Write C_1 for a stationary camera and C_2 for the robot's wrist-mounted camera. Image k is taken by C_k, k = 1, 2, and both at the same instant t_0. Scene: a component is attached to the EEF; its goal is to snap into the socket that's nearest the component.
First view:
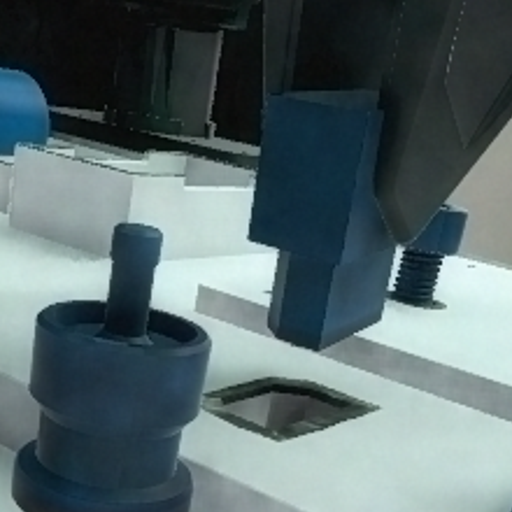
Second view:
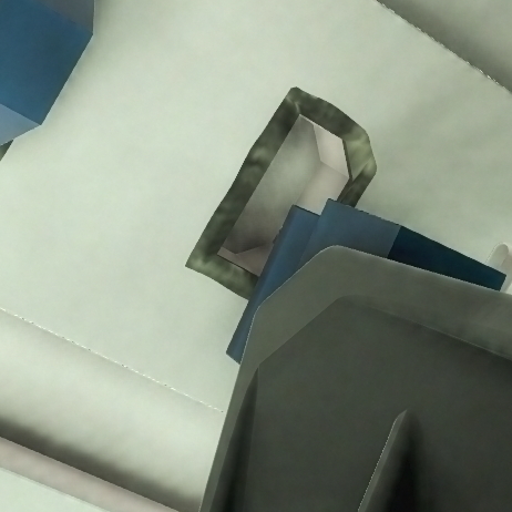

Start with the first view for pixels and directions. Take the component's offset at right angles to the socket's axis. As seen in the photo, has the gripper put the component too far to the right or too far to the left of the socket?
It has put it too far to the right.
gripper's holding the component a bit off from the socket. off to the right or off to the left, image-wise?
to the right
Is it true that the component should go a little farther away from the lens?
No
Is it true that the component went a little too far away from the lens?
Yes
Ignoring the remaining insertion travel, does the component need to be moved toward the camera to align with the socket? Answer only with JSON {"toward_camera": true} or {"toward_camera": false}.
{"toward_camera": true}
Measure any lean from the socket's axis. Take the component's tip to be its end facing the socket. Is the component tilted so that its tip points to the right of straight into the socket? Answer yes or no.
yes
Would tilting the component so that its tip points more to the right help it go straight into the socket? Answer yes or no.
no
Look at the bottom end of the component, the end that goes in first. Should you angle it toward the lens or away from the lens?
toward
